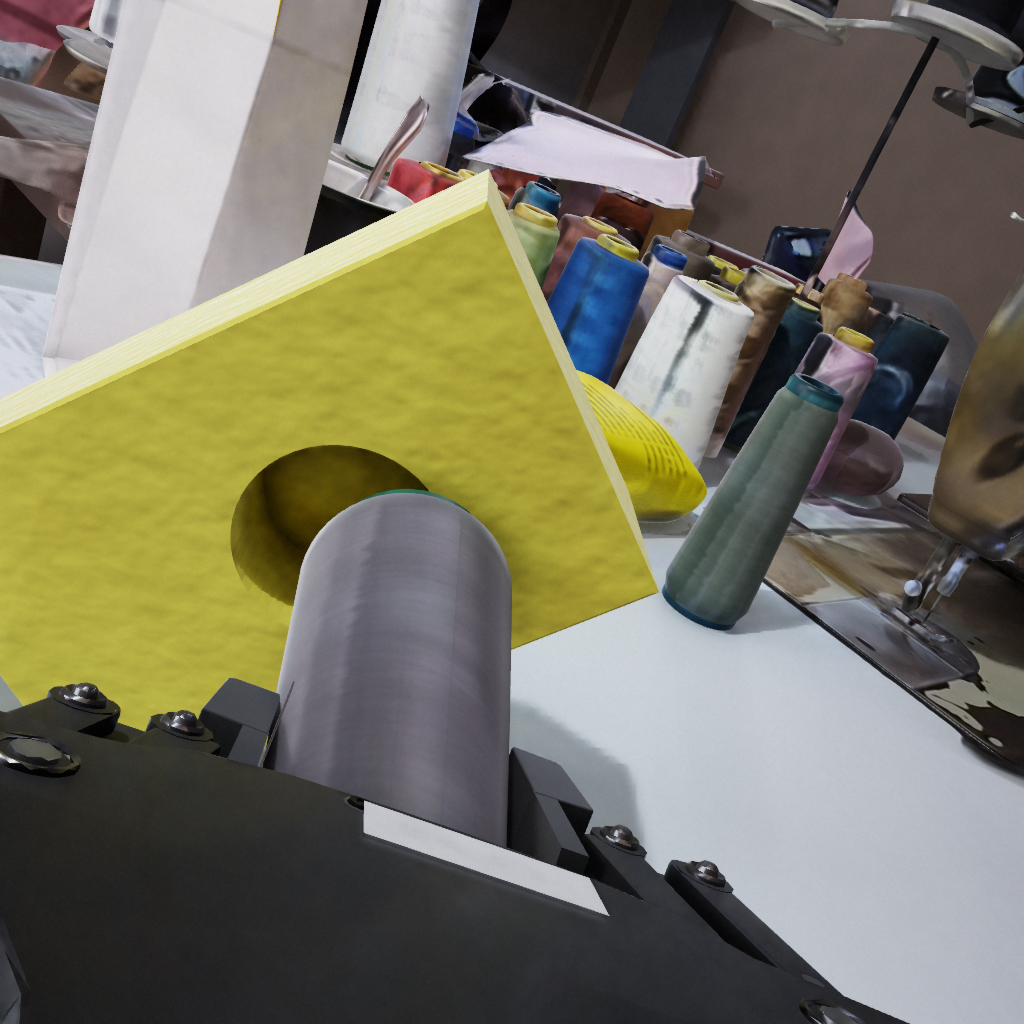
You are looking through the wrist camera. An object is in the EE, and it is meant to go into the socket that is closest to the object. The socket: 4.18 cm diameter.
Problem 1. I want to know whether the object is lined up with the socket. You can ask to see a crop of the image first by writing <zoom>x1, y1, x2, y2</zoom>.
<zoom>150, 434, 740, 1024</zoom>
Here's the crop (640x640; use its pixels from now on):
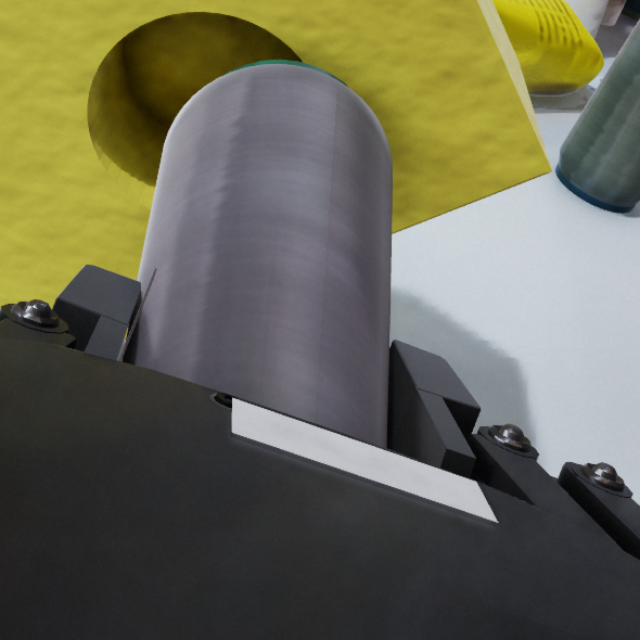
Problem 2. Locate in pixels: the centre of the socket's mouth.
[206, 123]
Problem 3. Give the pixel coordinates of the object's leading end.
[279, 153]
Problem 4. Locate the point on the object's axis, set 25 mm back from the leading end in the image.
[273, 215]
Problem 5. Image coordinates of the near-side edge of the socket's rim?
[230, 15]
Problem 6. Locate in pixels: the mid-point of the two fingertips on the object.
[249, 367]
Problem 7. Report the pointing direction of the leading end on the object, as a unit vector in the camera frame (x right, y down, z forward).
[-0.05, -0.32, 0.94]
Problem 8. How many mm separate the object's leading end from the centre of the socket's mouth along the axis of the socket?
3.7 mm
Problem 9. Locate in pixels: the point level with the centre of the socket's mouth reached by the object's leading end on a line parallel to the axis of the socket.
[281, 143]
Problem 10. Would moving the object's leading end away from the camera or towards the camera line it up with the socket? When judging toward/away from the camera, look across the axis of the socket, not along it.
towards
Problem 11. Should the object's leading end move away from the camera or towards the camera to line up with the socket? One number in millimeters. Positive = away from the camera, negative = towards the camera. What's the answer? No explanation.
-0.7
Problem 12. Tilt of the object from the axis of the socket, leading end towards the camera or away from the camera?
away
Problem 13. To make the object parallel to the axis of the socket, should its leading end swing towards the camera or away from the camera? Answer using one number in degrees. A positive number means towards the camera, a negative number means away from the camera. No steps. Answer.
6
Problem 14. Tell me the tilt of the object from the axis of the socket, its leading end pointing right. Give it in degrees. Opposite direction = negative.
-1
